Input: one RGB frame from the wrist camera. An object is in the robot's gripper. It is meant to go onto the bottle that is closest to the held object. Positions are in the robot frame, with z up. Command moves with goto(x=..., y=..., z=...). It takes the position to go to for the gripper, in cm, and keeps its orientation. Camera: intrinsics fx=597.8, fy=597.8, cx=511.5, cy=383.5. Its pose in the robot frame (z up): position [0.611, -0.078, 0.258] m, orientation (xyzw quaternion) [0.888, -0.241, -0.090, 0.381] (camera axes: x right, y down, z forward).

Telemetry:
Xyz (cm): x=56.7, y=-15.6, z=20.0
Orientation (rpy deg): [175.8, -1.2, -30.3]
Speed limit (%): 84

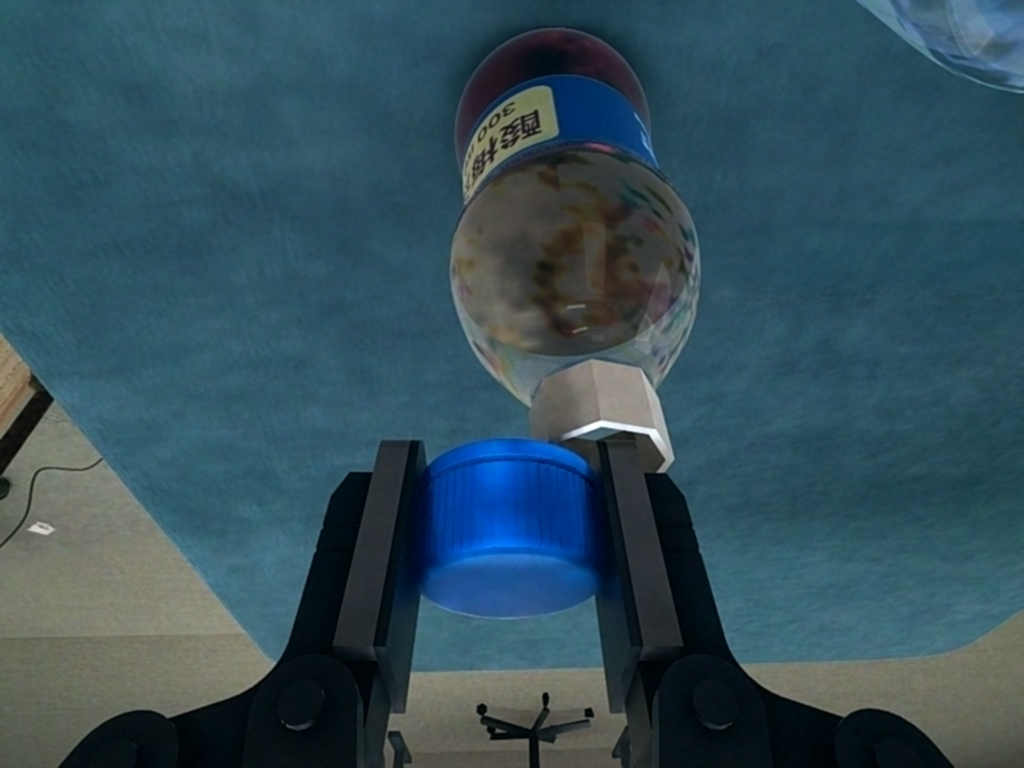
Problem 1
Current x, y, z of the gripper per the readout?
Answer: x=56.7, y=-15.6, z=20.0
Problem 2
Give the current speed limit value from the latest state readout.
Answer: 84%
